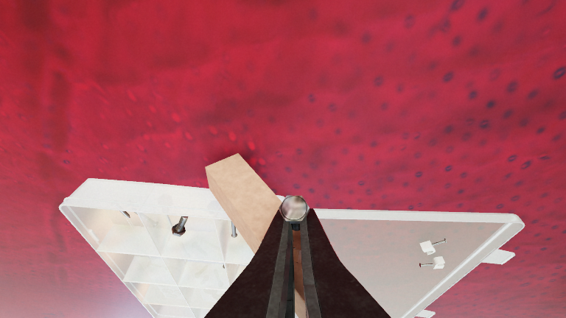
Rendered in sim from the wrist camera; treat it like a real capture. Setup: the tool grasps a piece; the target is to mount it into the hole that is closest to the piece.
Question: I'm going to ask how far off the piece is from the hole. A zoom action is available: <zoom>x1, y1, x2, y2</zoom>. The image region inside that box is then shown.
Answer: <zoom>220, 140, 360, 280</zoom>
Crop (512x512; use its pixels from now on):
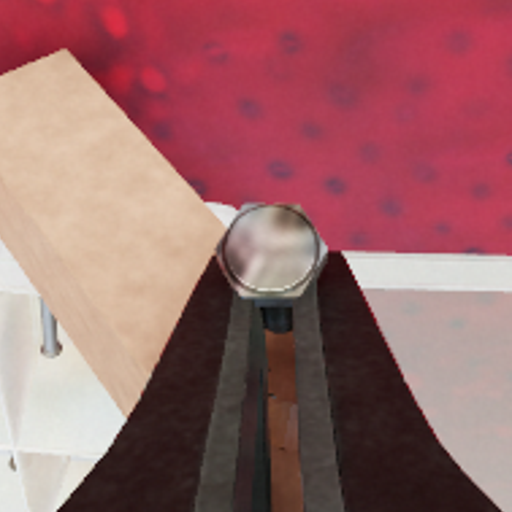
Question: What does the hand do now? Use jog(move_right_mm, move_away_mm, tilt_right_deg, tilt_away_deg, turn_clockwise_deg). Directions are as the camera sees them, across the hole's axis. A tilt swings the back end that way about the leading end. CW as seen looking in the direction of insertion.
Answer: jog(3.2, -5.5, 5, 16, 0)
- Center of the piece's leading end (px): [280, 314]
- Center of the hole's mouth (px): [287, 426]
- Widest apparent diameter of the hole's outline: 52 px
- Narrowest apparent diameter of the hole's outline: 47 px
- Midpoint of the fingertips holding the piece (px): [278, 288]
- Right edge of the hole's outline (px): [312, 431]
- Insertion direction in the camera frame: [-0.06, 0.73, 0.68]
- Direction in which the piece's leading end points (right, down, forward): [0.09, 0.54, 0.84]
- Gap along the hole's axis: 14.9 mm
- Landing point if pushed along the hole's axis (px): [269, 379]
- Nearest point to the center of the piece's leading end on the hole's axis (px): [300, 362]
